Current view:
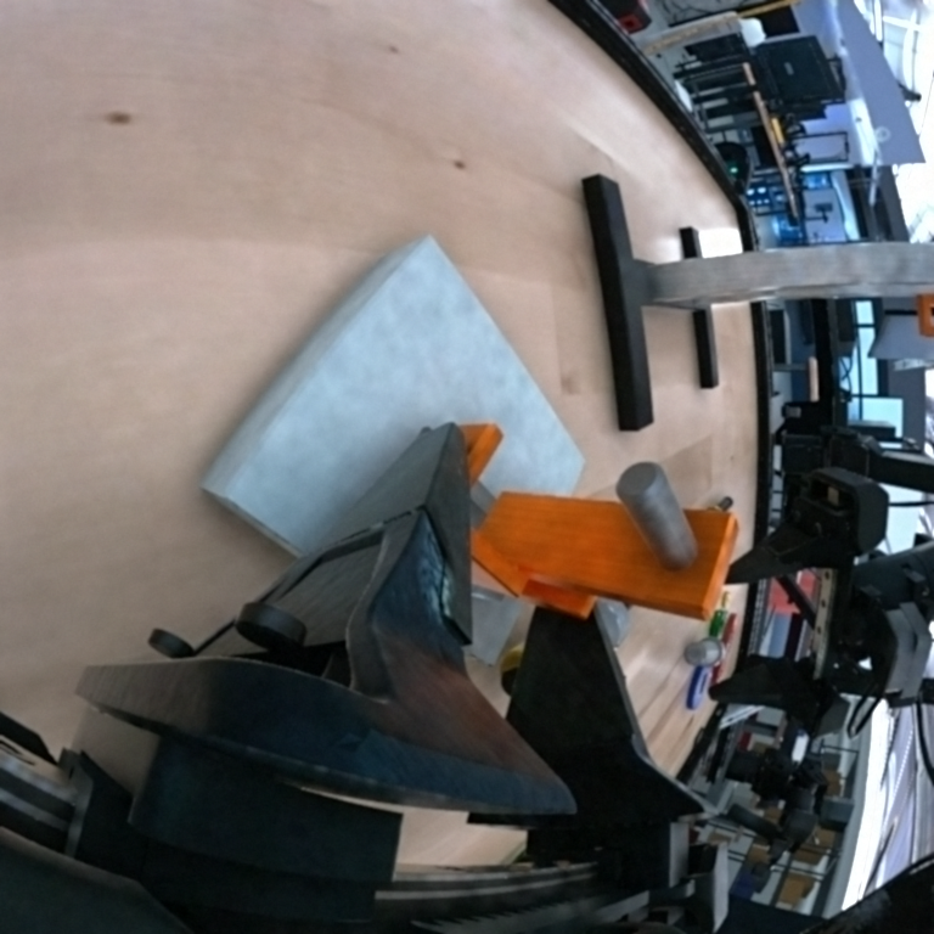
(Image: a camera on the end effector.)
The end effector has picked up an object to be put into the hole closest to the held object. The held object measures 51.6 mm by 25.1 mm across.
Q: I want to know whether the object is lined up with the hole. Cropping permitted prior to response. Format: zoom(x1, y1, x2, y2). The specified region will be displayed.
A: zoom(260, 220, 770, 730)
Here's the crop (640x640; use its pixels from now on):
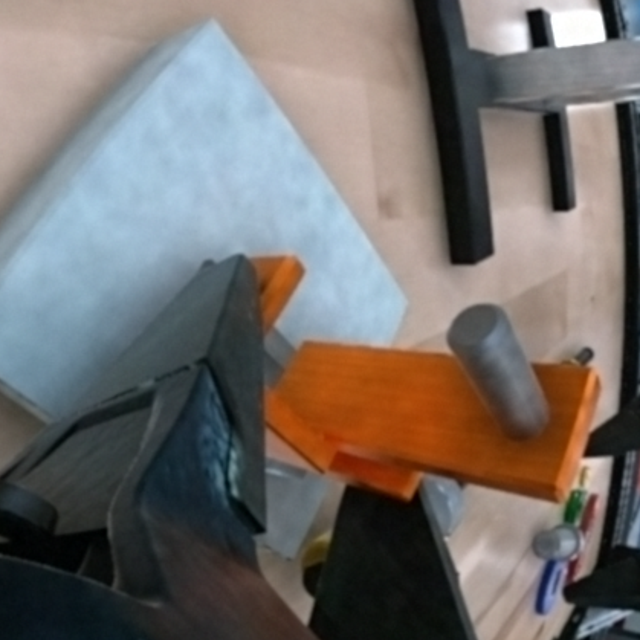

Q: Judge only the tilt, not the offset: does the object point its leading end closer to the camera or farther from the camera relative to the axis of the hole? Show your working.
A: If it were straight, the object would be seen about 48° from end-on
It's seen about 43° from end-on
Its tail end leans 48 - 43 = 5° closer to the camera, so its leading end points farther from the camera
Answer: Farther

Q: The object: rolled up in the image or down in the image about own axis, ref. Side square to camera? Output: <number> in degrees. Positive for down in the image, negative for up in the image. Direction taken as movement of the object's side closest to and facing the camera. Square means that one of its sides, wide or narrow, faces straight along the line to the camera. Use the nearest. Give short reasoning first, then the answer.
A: Across its leading end, its midline runs from [242, 440] to [303, 337]
Square to the camera, that would run from [261, 448] to [286, 326]
So it's rolled about 25° up in the image
Answer: -25

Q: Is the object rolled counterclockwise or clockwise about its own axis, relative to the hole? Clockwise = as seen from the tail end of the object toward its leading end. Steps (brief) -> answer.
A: Across its leading end, its midline runs from [242, 440] to [303, 337]
Matched to the hole, that would run from [243, 442] to [301, 336]
So it's rolled about 2° clockwise
Answer: Clockwise

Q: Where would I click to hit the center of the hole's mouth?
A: [254, 393]

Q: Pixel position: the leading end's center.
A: [273, 387]

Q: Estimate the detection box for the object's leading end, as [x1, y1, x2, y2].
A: [155, 258, 358, 472]

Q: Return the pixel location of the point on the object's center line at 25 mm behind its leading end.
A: [372, 407]

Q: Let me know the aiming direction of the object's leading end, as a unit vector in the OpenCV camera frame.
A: [-0.65, -0.04, 0.76]

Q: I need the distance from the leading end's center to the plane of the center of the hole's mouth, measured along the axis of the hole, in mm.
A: 5.2

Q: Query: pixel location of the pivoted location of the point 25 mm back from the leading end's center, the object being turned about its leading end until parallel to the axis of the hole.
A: [379, 407]

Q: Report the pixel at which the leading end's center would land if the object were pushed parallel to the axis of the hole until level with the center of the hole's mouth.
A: [255, 383]
